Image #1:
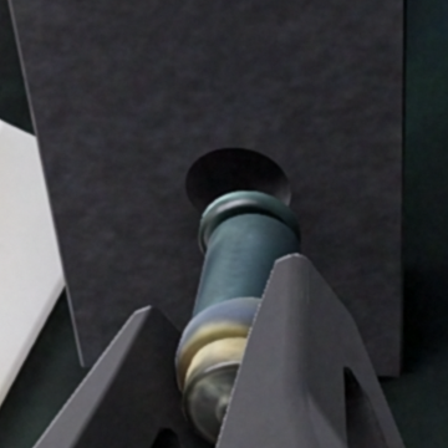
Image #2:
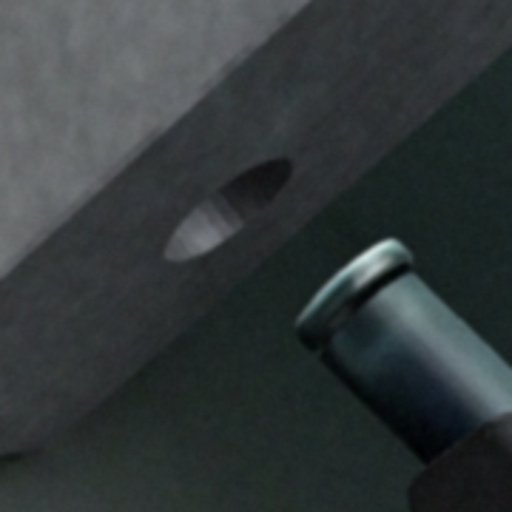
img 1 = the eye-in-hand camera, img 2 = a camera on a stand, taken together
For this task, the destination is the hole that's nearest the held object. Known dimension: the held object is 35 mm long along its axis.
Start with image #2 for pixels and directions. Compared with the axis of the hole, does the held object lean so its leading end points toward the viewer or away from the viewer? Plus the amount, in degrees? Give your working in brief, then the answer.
If it were straight, the held object would be seen about 78° from end-on
It's seen about 78° from end-on
Its rear end leans 78 - 78 = 0°
Answer: 0°
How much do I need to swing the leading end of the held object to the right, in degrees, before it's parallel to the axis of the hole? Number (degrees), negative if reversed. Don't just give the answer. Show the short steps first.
Leading end at (344, 286)
10 mm back along its center line: (411, 357)
If it were straight, that would be at (405, 363)
The difference has a component of 8.0 px to the right
At about 9.94 px/mm, that's 8.0 / 9.94 = 0.8 mm
Its rear end leans asin(0.8 / 10) = 5° that way, so its leading end points to the left
Answer: +5
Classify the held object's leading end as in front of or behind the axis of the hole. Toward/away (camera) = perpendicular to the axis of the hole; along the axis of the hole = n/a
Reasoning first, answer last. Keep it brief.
Image #2: leading end at (344, 286), hole at (229, 210)
Image #1: leading end at (250, 230), hole at (238, 189)
Let g be the gap along the axis, d the offset away from image #2's camera, and s the offset to the right in image #2
s ≈ 4.4 mm
In image #2 it looks 13.2 mm out along the axis: 0.96 g + 0.28 d = 13.2
In image #1 it looks 2.5 mm across the axis (right is positive): 1.0 d + 0.04 s = 2.5
Solving: g = 13.1 mm, d = 2.3 mm
Answer: behind
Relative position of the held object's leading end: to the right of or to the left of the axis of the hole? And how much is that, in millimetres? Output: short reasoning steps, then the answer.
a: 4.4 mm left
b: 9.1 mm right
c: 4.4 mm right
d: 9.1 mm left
Leading end at (344, 286), hole at (229, 210)
Gap along the axis ≈ 13.1 mm
Pushed straight in, it lands at (267, 188)
Its miss has a component of 43.2 px to the right
Scale that way ≈ 9.77 px/mm
Offset = 43.2 / 9.77 = 4.4 mm
Answer: c
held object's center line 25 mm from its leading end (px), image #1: (236, 358)
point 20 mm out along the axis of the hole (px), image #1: (225, 284)
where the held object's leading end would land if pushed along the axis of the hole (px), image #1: (257, 169)
